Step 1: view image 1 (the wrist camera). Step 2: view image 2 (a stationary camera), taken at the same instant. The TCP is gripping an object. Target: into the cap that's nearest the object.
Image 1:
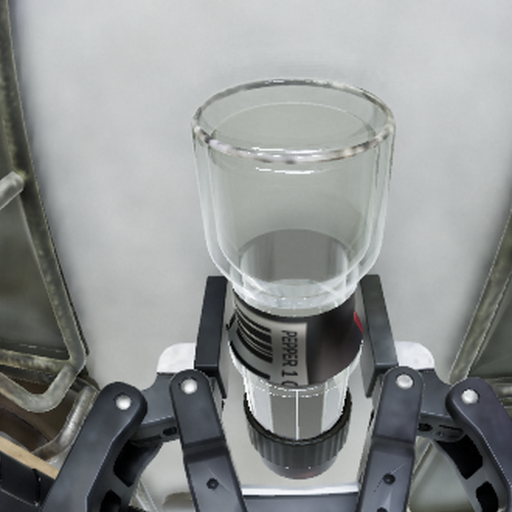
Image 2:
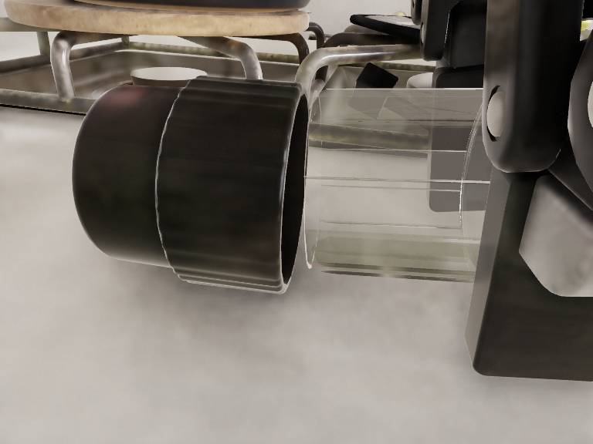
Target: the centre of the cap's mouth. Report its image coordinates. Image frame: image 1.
(297, 399)

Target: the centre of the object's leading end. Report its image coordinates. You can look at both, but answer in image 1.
(296, 398)

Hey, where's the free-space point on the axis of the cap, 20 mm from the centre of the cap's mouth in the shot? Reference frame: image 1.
(297, 367)

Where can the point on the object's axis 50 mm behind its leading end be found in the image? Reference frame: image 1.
(295, 313)

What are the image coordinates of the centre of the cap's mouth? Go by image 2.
(296, 191)

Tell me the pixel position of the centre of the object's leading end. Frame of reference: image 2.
(313, 181)

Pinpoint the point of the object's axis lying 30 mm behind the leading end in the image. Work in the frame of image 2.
(465, 187)

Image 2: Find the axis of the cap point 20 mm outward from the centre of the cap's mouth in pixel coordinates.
(392, 200)

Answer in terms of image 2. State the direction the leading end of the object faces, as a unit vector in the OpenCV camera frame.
[-0.99, -0.05, 0.13]

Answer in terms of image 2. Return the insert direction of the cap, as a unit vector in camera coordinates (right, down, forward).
[-0.99, -0.10, 0.09]

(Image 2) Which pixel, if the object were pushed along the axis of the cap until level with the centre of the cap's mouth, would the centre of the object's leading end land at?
(297, 180)

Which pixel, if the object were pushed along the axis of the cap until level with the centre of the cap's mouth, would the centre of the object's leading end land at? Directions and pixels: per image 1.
(296, 404)

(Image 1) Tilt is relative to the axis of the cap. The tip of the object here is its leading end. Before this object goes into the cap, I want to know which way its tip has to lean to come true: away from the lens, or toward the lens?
Toward the lens

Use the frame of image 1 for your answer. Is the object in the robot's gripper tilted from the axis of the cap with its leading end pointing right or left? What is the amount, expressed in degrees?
0°

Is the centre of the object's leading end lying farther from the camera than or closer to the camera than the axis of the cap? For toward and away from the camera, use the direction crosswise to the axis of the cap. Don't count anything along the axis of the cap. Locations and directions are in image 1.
closer

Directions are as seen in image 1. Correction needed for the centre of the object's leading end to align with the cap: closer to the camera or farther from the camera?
farther
